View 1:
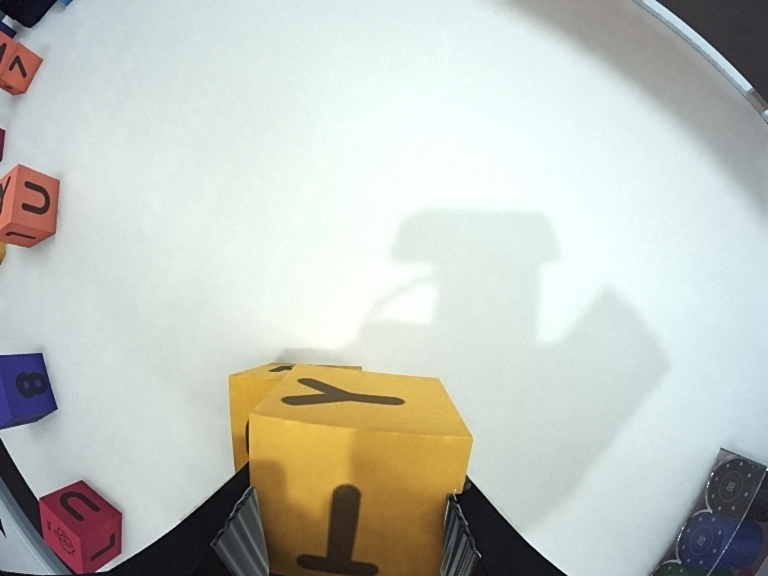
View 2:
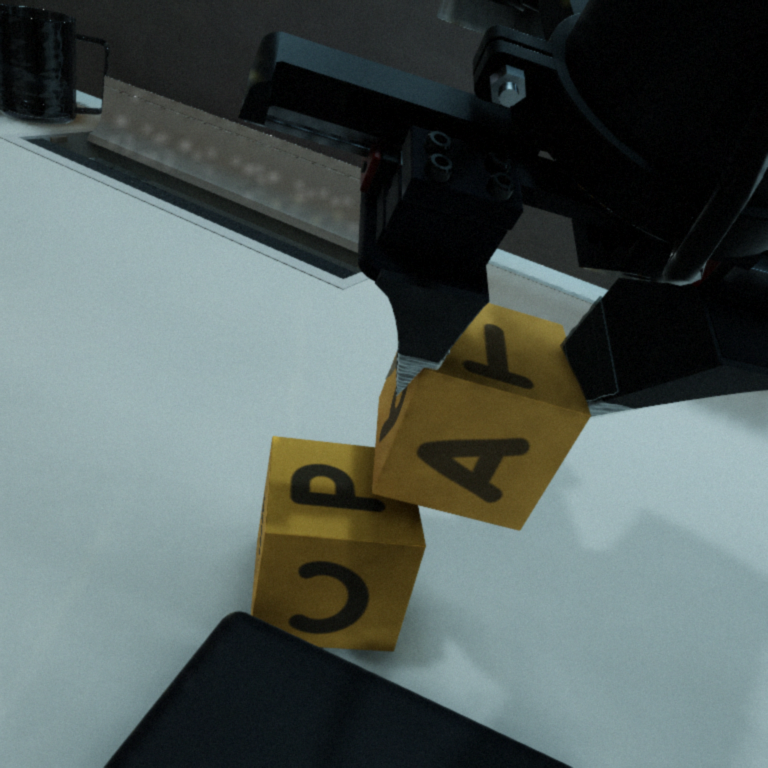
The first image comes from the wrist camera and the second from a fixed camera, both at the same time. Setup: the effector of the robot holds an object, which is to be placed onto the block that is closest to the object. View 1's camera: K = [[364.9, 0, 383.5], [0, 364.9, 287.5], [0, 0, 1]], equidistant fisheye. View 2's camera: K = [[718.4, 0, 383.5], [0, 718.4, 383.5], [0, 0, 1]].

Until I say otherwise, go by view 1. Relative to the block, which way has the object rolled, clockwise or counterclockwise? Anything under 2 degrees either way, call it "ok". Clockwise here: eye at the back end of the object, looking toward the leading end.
Clockwise

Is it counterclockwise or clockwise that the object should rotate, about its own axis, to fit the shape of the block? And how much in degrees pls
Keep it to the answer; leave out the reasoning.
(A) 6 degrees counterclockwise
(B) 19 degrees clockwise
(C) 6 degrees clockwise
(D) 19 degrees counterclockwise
A

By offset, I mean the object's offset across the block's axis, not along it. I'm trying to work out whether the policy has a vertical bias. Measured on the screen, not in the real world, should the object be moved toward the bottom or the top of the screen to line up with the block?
Bottom

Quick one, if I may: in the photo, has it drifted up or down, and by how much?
Up, 6.8 mm

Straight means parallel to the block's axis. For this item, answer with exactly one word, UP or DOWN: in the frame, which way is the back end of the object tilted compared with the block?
DOWN

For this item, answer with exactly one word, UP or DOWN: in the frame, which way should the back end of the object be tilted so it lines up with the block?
UP

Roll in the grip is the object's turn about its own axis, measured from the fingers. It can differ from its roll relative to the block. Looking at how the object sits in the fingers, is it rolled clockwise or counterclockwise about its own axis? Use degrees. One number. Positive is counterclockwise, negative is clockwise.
-6

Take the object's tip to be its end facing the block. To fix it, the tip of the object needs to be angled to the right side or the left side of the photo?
It needs to be angled to the right side.

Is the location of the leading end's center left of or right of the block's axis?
Right
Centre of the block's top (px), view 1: (284, 438)
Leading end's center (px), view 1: (361, 436)
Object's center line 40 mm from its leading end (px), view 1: (354, 498)
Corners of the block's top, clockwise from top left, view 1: (227, 374), (343, 382), (345, 498), (235, 483)
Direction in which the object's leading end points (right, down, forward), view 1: [-0.01, -0.03, 1.00]
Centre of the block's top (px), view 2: (344, 486)
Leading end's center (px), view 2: (444, 460)
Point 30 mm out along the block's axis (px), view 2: (360, 411)
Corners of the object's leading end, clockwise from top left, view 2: (378, 398), (505, 432), (520, 531), (371, 494)
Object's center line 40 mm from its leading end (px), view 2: (489, 368)
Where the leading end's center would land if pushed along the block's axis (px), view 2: (437, 482)
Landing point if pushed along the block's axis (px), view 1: (365, 428)

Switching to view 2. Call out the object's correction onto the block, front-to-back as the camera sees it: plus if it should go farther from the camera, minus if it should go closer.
-15.2 mm

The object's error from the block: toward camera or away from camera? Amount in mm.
Away from camera, 15.2 mm.
